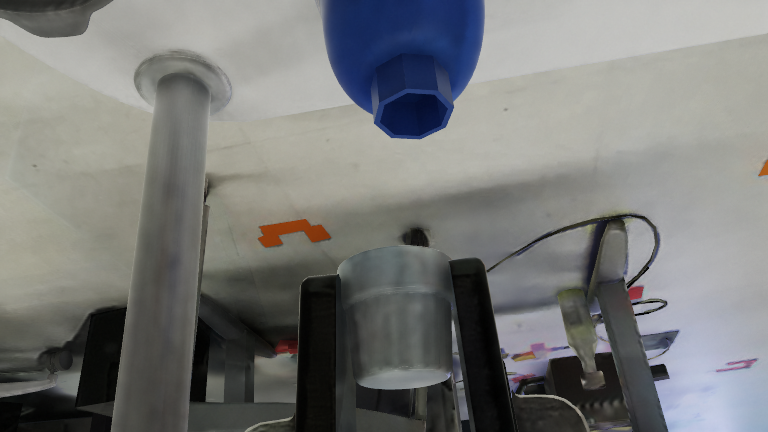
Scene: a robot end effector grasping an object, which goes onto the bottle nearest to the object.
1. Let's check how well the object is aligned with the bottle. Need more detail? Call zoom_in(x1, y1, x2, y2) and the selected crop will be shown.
zoom_in(110, 12, 530, 432)
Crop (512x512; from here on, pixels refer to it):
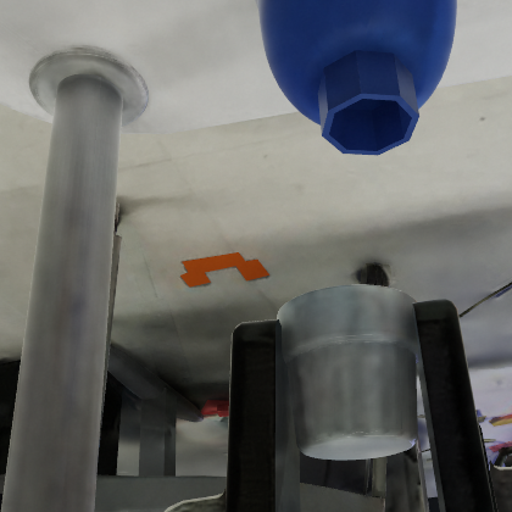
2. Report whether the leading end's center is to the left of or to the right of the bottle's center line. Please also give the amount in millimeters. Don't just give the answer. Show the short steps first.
Leading end at [347, 312], bottle at [369, 126]
Gap along the axis ≈ 39.0 mm
Pushed straight on, it lands at [332, 136]
Its miss has a component of 38.6 px left
Scale that way ≈ 5.02 px/mm
Offset = 38.6 / 5.02 = 7.7 mm
Answer: 7.7 mm left
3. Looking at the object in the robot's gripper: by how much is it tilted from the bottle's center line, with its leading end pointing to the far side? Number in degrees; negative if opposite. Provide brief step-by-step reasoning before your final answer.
Leading end at [347, 312]
20 mm back along its center line: [357, 427]
If it were straight, that would be at [357, 425]
The difference has a component of 2.2 px to the far side
At about 1.86 px/mm, that's 2.2 / 1.86 = 1.2 mm
Its rear end leans asin(1.2 / 20) = 3° that way, so its leading end points to the near side
Answer: -3
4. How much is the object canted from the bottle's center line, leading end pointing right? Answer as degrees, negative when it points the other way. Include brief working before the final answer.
Leading end at [347, 312]
20 mm back along its center line: [357, 427]
If it were straight, that would be at [357, 425]
The difference has a component of 1.3 px left
At about 6.22 px/mm, that's 1.3 / 6.22 = 0.2 mm
Its rear end leans asin(0.2 / 20) = 1° that way, so its leading end points right
Answer: 1
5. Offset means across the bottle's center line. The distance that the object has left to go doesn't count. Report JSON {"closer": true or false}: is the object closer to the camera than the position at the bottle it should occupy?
{"closer": false}
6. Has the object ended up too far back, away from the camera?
Yes
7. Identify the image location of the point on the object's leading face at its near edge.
[342, 283]
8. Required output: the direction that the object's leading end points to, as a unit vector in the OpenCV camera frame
[-0.07, -0.89, 0.45]
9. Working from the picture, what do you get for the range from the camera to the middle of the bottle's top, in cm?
14.8 cm
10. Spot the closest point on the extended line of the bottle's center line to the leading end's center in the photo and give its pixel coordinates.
[391, 302]
